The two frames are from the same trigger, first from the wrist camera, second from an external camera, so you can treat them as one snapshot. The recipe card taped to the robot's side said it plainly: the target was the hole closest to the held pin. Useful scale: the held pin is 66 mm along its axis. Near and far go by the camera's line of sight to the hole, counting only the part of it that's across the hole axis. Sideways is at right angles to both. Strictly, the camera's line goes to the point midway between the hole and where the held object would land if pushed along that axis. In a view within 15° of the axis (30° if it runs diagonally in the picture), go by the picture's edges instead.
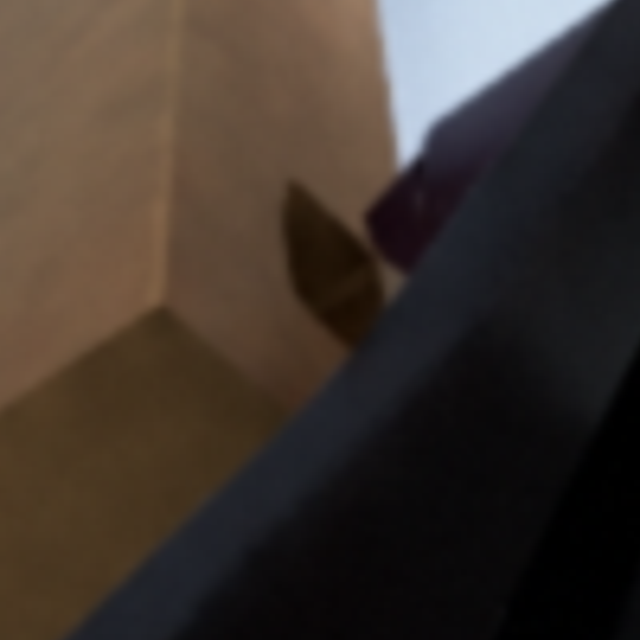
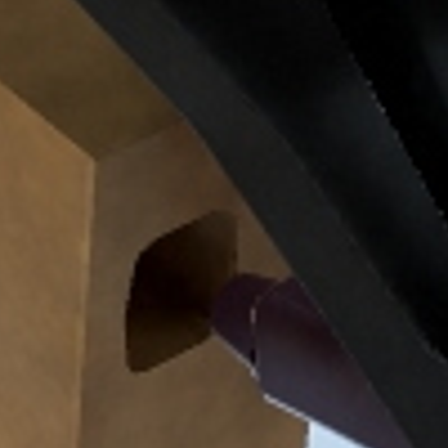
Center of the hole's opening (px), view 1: (338, 276)
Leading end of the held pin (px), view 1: (397, 242)
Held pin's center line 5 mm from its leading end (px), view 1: (461, 198)
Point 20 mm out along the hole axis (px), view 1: (612, 94)
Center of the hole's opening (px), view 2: (181, 291)
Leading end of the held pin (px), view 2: (234, 304)
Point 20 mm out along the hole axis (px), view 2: (366, 446)
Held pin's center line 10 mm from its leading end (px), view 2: (340, 357)
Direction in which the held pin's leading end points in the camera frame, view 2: [-0.70, -0.36, 0.61]
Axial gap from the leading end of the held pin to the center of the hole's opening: 0.0048 m
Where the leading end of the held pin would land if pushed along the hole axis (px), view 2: (191, 268)
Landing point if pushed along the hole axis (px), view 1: (331, 286)
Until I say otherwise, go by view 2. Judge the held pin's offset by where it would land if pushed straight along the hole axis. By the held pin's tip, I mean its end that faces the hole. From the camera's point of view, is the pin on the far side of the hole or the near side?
The near side
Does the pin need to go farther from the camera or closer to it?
Farther from the camera, by 0.9 mm.
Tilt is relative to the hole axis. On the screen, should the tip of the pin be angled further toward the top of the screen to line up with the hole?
Yes
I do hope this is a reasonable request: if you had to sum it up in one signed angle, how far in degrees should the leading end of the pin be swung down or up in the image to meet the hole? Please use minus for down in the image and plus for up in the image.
+11°
